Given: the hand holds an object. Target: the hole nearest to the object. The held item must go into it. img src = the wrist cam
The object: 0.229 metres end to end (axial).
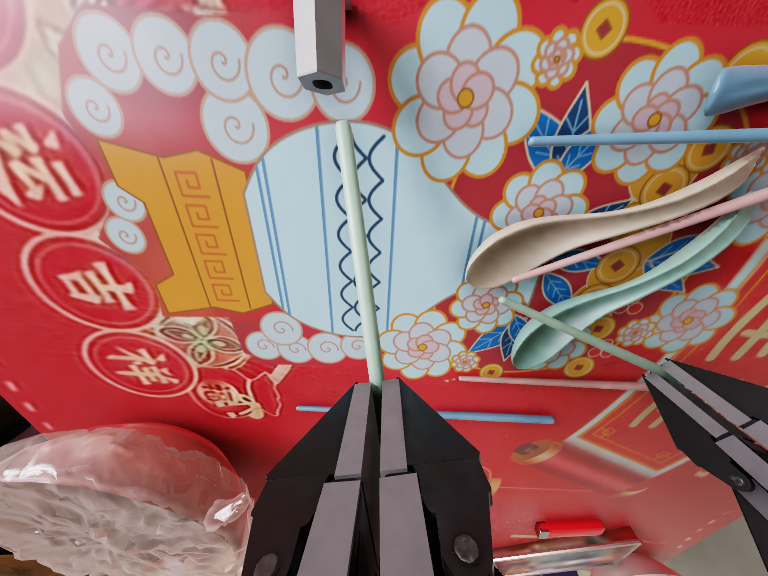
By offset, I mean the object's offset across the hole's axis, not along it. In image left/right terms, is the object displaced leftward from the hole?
No
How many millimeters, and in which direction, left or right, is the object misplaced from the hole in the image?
7.1 mm, right
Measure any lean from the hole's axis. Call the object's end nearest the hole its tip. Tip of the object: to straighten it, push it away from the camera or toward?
Toward
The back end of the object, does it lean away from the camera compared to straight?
No
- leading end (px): (342, 122)
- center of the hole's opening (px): (322, 84)
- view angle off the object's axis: 55°
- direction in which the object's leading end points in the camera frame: [-0.13, -0.99, 0.02]
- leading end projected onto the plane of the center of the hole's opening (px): (342, 86)
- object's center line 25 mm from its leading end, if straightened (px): (343, 192)
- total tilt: 21°
